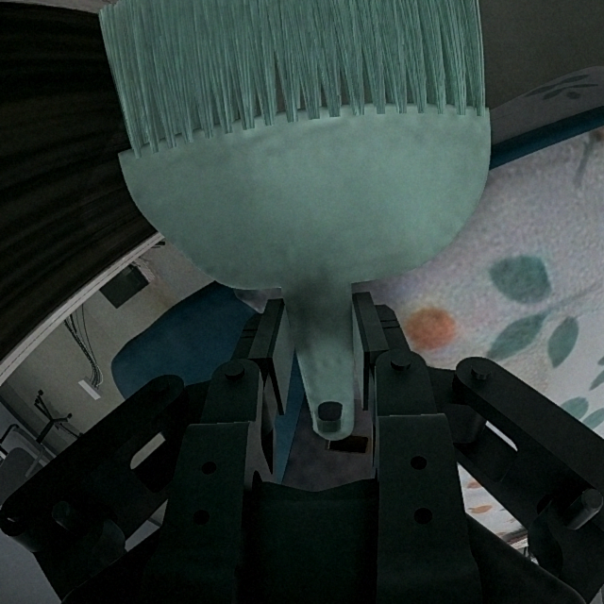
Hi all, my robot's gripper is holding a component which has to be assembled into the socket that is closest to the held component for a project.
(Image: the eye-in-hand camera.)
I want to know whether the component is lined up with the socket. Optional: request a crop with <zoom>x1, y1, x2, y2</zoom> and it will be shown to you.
<zoom>250, 320, 410, 480</zoom>
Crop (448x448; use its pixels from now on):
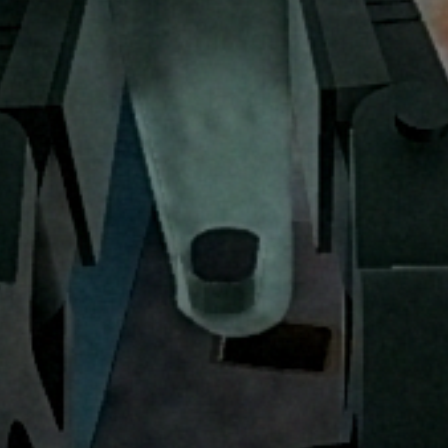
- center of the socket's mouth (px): (277, 344)
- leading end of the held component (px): (240, 321)
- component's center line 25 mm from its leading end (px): (230, 222)
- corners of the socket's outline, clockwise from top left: (226, 315), (333, 327), (330, 373), (218, 361)
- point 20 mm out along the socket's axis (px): (289, 282)
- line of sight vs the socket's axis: 31 deg
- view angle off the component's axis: 38 deg
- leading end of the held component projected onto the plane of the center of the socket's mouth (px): (237, 345)
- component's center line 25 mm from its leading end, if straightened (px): (250, 233)
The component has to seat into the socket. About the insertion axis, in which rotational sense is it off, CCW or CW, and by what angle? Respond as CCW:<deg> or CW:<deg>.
CCW:7
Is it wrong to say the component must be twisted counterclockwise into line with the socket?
Yes
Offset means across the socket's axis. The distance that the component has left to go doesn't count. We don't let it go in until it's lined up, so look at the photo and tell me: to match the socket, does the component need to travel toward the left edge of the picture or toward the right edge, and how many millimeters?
Toward the right edge, 7.0 mm
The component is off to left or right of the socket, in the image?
Left
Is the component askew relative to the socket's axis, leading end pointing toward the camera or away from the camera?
toward
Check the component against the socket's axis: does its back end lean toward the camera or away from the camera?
away
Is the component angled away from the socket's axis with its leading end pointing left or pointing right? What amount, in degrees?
8 deg right
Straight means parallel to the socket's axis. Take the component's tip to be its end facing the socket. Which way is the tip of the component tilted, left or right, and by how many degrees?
Right, 8 degrees
